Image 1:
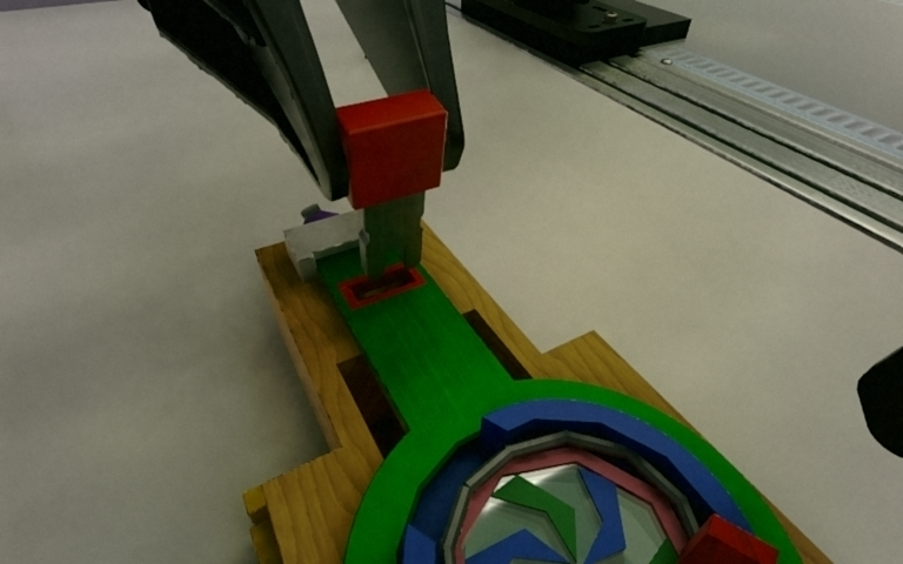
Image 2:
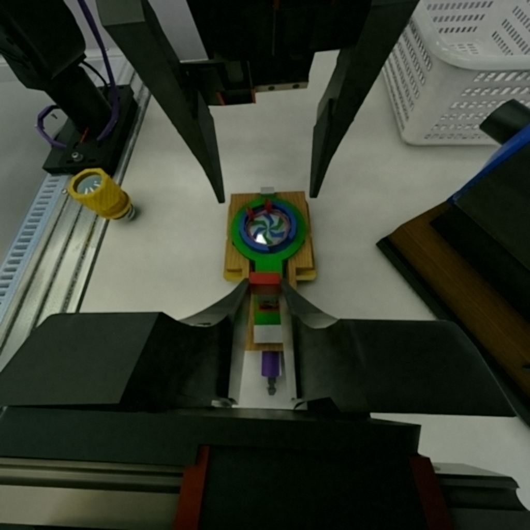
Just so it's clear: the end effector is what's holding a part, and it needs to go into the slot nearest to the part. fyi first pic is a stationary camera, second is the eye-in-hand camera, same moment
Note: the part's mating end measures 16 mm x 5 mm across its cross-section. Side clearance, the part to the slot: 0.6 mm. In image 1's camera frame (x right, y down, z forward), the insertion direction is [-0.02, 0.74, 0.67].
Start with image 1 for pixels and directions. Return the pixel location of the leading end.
[391, 272]
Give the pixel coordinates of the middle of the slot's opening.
[382, 283]
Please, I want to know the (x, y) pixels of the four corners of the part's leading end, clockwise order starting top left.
[365, 276], [412, 260], [417, 268], [370, 284]
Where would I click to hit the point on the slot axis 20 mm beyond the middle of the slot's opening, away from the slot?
[376, 227]
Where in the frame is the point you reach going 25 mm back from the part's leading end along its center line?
[391, 207]
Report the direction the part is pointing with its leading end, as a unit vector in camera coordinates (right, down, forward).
[-0.09, 0.62, 0.78]
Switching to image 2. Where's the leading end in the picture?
[266, 302]
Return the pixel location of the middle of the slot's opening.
[269, 305]
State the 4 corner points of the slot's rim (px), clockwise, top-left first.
[260, 302], [278, 301], [278, 308], [260, 309]
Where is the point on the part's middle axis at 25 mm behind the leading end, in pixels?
[265, 292]
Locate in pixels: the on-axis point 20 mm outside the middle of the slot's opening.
[268, 301]
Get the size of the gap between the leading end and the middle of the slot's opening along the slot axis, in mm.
4.6
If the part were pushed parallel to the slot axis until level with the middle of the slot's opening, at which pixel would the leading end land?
[266, 303]
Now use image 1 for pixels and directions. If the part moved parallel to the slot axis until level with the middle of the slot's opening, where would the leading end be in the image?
[392, 284]
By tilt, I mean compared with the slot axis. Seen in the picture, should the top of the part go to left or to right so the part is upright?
left
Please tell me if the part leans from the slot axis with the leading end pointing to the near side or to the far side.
Far side
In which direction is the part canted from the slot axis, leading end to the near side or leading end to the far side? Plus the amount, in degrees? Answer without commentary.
9.8 deg to the far side
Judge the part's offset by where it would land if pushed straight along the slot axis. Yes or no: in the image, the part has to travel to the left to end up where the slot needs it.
Yes
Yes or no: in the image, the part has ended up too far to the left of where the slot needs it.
No
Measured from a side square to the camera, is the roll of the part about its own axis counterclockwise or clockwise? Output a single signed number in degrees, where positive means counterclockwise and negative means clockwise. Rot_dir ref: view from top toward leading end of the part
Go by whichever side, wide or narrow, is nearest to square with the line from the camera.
23.0
